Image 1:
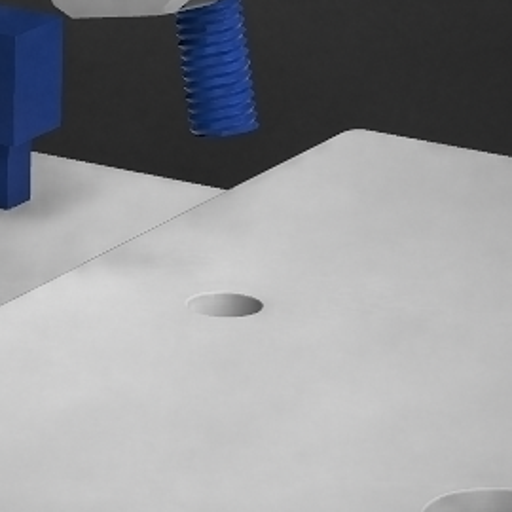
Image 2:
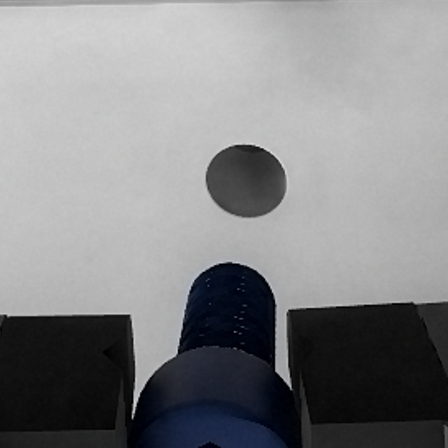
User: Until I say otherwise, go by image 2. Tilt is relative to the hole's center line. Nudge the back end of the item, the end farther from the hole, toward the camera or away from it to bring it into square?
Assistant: Away from it

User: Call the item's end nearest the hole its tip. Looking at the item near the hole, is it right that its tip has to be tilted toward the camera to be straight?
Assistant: Yes
